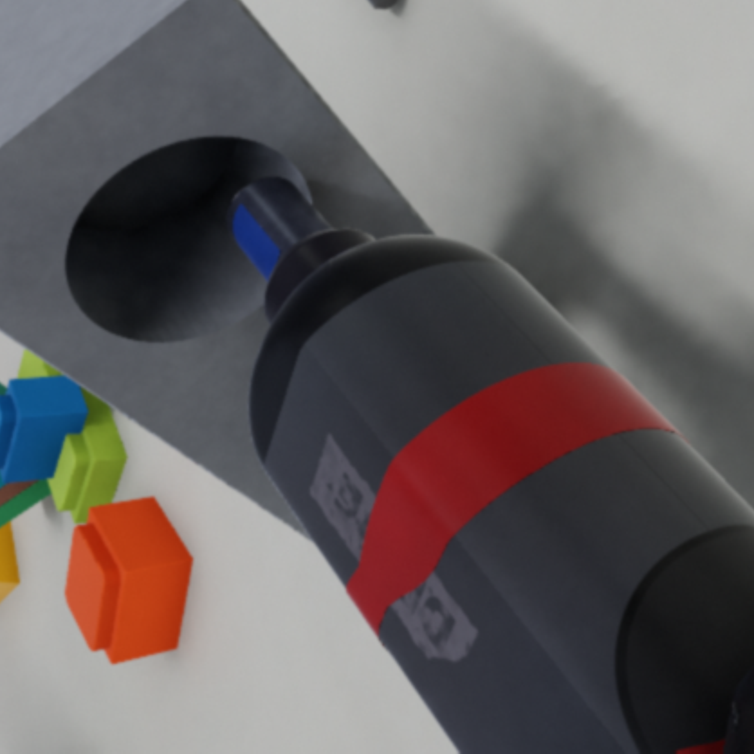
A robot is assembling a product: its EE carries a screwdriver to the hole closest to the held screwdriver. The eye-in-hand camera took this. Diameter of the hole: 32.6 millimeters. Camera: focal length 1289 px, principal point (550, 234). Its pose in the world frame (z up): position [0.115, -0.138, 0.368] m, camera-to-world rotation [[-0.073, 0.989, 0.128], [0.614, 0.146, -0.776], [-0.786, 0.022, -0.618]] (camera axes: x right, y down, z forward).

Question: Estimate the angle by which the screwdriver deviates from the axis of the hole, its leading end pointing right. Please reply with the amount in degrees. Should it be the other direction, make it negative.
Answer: -4.1
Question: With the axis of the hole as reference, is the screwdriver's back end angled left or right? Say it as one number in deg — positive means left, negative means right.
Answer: -4.1
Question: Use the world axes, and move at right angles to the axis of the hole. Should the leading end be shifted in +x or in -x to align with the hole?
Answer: +x
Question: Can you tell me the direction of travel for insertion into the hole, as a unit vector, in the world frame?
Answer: [-0.44, -0.90, 0.00]
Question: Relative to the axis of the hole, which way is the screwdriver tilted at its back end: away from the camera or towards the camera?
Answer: Away
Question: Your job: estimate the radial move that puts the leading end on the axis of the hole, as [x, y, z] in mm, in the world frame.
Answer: [6.1, -3.0, 6.8]
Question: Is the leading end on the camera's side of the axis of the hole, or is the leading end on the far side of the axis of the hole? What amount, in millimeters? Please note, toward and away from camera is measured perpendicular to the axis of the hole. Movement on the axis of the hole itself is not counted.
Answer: Camera's side, 1.1 mm
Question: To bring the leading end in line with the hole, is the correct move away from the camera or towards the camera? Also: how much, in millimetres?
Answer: Away, 1.1 mm
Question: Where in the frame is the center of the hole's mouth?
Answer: (195, 243)
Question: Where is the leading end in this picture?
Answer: (261, 208)
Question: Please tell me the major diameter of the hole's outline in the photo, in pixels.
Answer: 259 px
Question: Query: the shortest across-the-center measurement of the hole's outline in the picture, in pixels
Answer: 190 px
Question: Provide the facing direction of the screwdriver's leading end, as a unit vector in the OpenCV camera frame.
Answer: [-0.59, -0.56, 0.58]
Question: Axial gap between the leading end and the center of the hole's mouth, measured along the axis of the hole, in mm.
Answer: 2.0 mm
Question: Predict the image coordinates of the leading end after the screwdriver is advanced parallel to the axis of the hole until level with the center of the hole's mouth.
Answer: (255, 199)
